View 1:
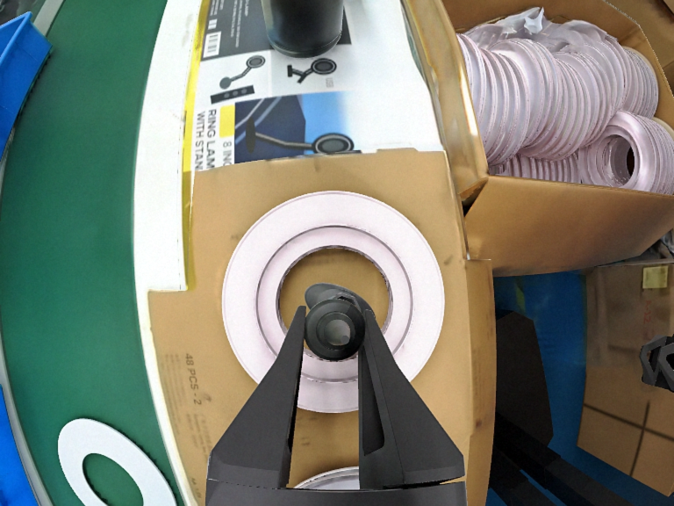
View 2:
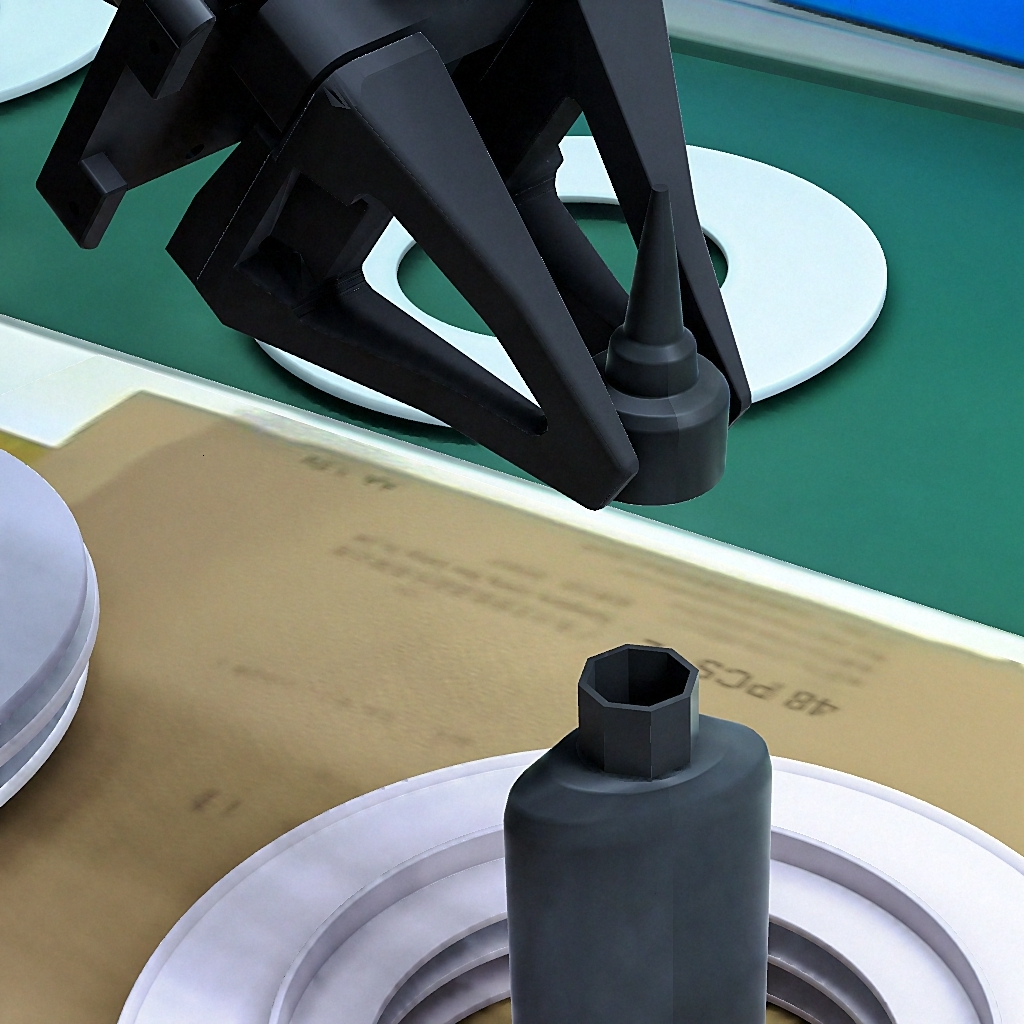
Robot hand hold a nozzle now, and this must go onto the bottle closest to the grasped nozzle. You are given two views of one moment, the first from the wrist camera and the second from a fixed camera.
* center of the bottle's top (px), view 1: (342, 311)
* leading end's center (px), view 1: (332, 327)
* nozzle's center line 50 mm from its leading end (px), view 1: (344, 339)
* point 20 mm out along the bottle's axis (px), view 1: (345, 315)
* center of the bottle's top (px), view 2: (638, 677)
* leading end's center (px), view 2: (647, 462)
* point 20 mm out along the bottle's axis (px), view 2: (638, 577)
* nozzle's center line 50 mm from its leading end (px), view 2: (659, 198)
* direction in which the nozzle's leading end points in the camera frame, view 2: [-0.01, 0.82, 0.57]
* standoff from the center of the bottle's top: 3.75 cm
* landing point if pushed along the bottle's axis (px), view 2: (648, 650)
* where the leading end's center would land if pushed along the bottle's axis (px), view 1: (329, 318)
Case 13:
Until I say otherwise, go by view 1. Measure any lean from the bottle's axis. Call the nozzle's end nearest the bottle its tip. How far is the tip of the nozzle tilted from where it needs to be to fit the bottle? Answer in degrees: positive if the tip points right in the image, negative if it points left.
-2°
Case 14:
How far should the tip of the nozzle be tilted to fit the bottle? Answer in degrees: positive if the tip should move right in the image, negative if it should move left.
+2°
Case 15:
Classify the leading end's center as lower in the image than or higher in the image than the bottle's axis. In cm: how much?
lower, 0.38 cm
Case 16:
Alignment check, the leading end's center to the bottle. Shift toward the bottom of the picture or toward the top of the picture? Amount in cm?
up, 0.38 cm
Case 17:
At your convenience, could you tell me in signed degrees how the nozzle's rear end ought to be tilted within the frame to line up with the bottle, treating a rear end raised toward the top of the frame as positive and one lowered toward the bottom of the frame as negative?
-5°
